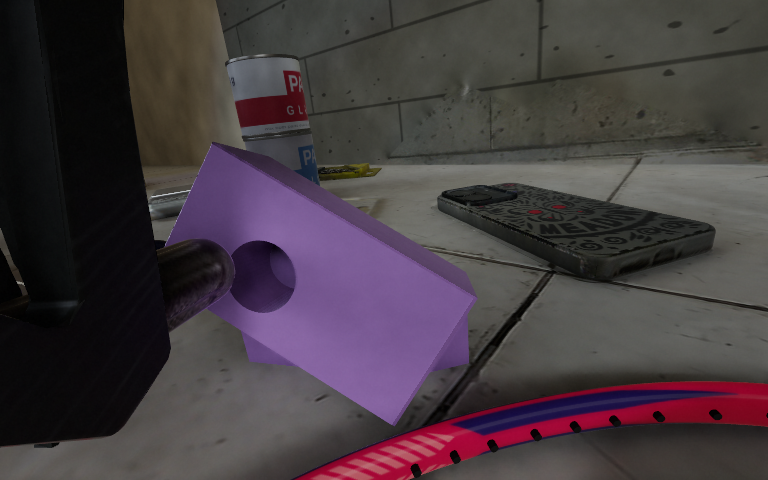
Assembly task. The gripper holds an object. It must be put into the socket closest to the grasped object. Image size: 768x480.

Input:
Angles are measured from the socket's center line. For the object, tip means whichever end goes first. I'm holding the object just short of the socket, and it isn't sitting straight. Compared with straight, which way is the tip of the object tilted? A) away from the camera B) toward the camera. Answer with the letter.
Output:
B
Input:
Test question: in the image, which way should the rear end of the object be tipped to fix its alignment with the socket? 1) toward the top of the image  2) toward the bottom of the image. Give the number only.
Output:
1
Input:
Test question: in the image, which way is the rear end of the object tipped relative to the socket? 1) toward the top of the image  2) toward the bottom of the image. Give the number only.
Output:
2
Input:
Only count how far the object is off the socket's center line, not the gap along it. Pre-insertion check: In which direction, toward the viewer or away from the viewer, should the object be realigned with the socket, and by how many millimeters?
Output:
Toward the viewer, 4.1 mm
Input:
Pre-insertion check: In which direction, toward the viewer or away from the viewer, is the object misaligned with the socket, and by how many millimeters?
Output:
Away from the viewer, 4.1 mm
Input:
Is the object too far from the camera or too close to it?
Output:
Too far from the camera, by 4.1 mm.
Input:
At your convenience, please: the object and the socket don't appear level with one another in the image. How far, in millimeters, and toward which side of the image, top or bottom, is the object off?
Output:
Toward the top, 6.0 mm
